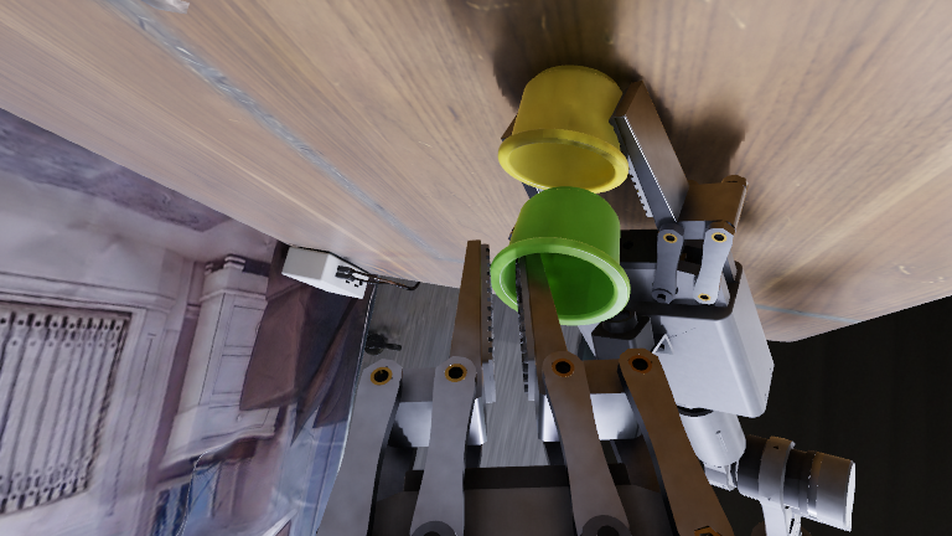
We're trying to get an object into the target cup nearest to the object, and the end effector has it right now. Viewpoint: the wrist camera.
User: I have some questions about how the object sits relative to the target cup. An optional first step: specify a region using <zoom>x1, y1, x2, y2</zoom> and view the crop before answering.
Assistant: <zoom>440, 60, 690, 310</zoom>
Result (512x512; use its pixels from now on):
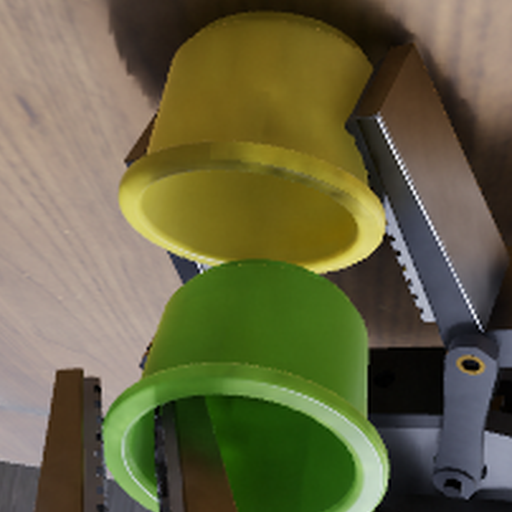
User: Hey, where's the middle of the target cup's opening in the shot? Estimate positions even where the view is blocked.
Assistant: (246, 224)
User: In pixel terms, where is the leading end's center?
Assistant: (264, 326)
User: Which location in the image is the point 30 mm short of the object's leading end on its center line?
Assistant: (242, 449)
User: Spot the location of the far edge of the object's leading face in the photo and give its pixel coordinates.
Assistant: (252, 383)
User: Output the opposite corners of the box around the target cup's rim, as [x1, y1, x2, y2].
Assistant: [140, 171, 358, 267]
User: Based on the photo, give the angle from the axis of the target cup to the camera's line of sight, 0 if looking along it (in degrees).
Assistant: 66°
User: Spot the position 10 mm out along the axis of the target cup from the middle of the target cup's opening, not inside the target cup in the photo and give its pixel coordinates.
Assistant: (238, 269)
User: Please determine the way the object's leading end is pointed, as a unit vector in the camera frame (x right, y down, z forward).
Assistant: [0.24, -0.79, 0.57]
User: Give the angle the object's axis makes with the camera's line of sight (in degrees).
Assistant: 48°
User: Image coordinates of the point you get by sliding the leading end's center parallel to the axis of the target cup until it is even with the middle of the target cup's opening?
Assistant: (284, 215)
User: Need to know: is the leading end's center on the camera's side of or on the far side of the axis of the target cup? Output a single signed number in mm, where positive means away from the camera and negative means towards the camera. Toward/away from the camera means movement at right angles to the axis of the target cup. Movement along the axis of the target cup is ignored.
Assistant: -7
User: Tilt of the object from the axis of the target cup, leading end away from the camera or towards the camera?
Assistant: away
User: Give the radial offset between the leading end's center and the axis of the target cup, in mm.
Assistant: 10 mm
